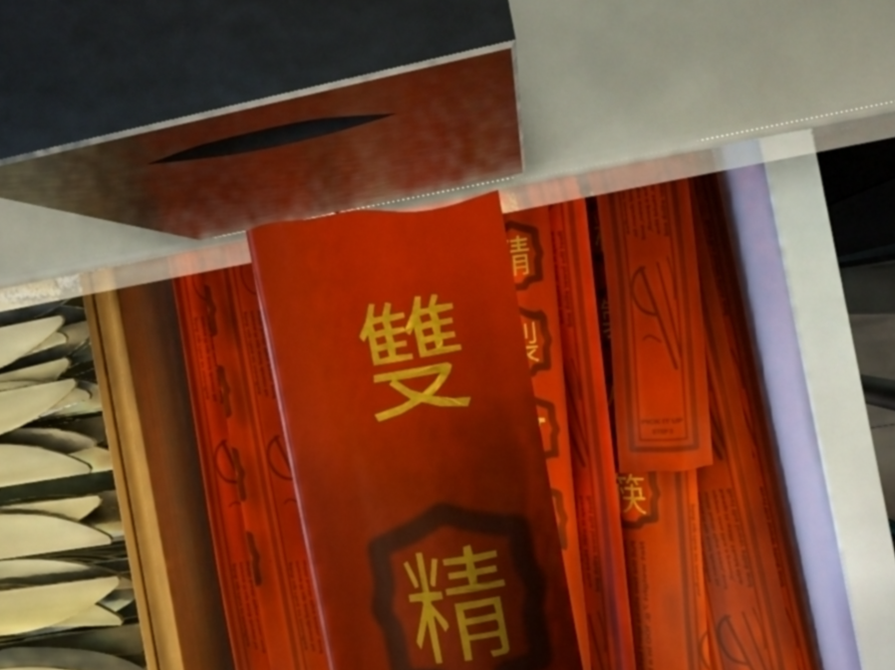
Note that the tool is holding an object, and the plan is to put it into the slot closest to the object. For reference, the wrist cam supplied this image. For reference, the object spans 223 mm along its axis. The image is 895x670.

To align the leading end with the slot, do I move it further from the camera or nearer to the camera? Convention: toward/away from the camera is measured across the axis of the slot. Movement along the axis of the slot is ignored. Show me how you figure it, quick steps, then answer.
Leading end at (368, 205), slot at (269, 138)
Gap along the axis ≈ 11.2 mm
Pushed straight in, it lands at (349, 100)
Its miss has a component of 24.9 px nearer to the camera
Scale that way ≈ 2.53 px/mm
Offset = 24.9 / 2.53 = 9.8 mm
=> Further
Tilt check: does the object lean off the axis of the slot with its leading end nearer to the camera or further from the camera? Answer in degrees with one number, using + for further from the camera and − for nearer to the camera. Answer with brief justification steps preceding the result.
Leading end at (368, 205)
30 mm back along its center line: (419, 483)
If it were straight, that would be at (421, 488)
The difference has a component of 4.1 px further from the camera
At about 1.83 px/mm, that's 4.1 / 1.83 = 2.2 mm
Its back end leans asin(2.2 / 30) = 4° that way, so its leading end points nearer to the camera
=> -4
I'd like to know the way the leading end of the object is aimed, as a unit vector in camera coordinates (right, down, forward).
[-0.18, -0.98, -0.05]
